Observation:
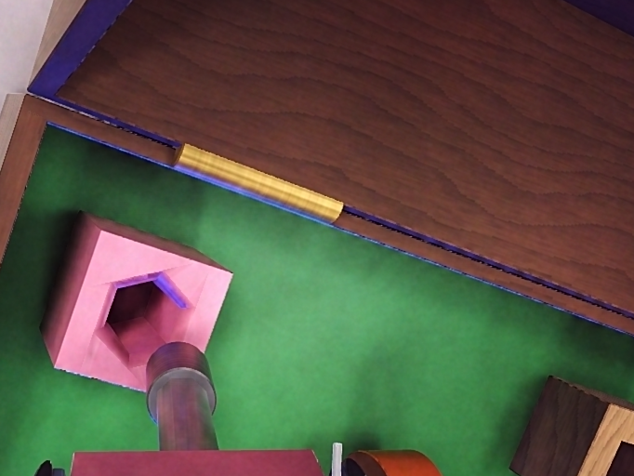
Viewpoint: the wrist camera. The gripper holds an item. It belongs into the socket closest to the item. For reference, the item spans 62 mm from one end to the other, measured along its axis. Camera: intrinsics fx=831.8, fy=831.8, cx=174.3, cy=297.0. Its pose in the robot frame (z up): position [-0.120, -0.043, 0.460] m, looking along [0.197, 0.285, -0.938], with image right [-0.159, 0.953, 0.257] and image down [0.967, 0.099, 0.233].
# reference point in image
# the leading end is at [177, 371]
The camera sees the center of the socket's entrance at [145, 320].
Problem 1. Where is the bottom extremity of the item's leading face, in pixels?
[177, 401]
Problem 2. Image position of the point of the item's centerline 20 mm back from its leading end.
[183, 416]
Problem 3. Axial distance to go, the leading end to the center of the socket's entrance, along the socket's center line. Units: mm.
4.9 mm
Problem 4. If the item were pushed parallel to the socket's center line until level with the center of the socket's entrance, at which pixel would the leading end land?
[170, 363]
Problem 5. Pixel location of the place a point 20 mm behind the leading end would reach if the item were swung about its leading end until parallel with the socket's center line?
[211, 412]
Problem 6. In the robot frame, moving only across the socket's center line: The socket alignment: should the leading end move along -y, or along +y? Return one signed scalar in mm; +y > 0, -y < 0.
-6.0
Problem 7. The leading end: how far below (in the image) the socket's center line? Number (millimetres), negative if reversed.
8.5
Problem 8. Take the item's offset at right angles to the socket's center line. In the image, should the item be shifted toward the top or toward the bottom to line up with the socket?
Toward the top
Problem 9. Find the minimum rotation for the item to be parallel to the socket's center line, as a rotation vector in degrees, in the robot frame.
[-12, -3, 0]
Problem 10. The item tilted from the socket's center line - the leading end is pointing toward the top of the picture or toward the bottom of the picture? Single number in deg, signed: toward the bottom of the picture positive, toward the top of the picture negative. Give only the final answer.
-1
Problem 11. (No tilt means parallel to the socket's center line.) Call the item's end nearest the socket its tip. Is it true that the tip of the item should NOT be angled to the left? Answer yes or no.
no
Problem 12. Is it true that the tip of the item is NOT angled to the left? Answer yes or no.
yes
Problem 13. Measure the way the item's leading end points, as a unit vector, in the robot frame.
[-0.05, 0.21, -0.98]
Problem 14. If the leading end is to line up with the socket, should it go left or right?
left
